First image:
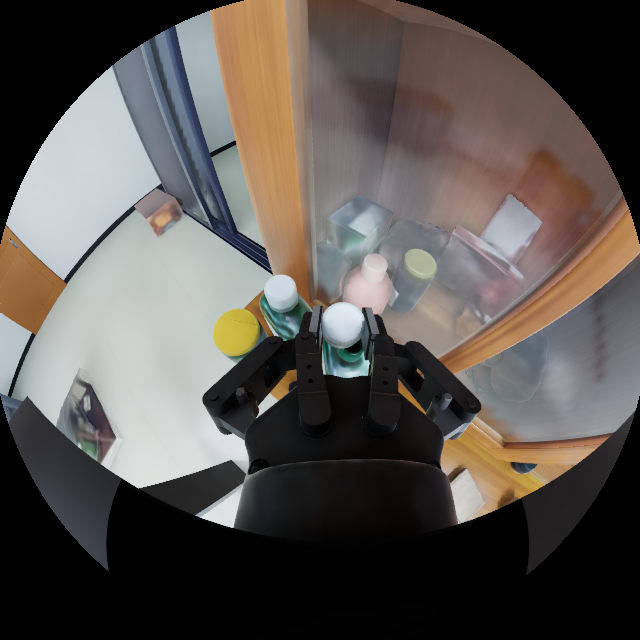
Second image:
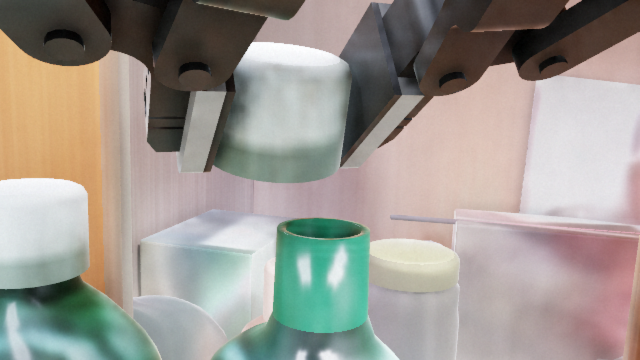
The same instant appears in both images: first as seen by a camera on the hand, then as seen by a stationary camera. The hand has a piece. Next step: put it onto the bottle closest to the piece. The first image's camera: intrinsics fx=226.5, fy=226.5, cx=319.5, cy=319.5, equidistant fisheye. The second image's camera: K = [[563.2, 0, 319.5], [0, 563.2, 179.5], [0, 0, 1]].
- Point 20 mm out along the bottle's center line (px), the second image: [326, 143]
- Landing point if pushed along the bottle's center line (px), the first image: [339, 336]
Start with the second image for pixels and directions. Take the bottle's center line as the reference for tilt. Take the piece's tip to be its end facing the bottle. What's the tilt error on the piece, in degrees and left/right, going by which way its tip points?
4° left
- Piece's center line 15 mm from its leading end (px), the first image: [342, 325]
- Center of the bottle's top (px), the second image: [323, 228]
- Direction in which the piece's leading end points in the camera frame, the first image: [0.03, 0.19, 0.98]
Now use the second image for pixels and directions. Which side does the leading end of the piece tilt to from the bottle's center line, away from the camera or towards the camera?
Away
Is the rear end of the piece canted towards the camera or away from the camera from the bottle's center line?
Towards
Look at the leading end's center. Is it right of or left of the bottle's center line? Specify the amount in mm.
12.2 mm left
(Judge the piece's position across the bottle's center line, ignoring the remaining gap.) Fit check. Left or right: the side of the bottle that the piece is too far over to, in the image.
Left
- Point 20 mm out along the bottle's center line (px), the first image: [356, 333]
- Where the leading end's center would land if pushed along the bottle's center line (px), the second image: [272, 225]
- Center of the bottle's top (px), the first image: [353, 342]
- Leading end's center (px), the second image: [273, 156]
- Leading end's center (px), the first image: [341, 328]
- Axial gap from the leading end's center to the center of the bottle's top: 16.5 mm
